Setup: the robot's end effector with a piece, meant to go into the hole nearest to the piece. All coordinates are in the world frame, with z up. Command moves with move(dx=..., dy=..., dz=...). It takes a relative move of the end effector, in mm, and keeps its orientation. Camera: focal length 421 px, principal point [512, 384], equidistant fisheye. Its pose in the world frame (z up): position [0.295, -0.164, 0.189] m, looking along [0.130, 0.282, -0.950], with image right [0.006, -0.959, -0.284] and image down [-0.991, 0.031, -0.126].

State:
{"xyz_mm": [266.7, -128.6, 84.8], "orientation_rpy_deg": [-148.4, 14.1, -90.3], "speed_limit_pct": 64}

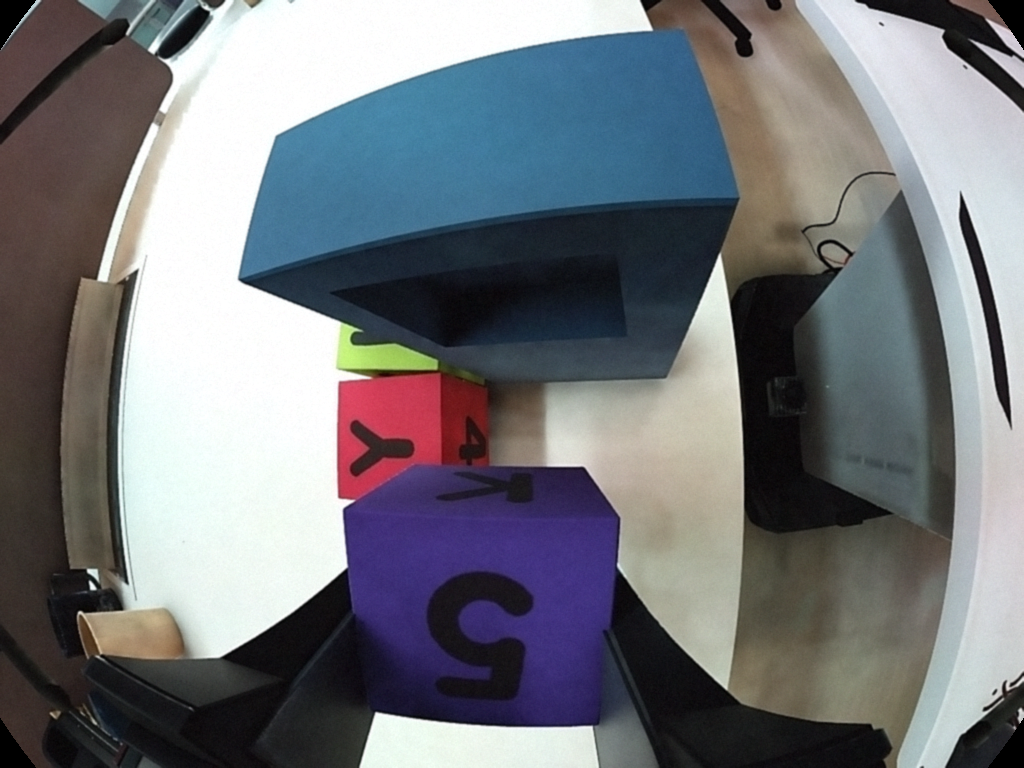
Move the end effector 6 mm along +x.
move(dx=6.0, dy=0.0, dz=0.0)

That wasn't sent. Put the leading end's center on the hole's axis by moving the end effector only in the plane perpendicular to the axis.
move(dx=0.0, dy=-5.8, dz=9.8)
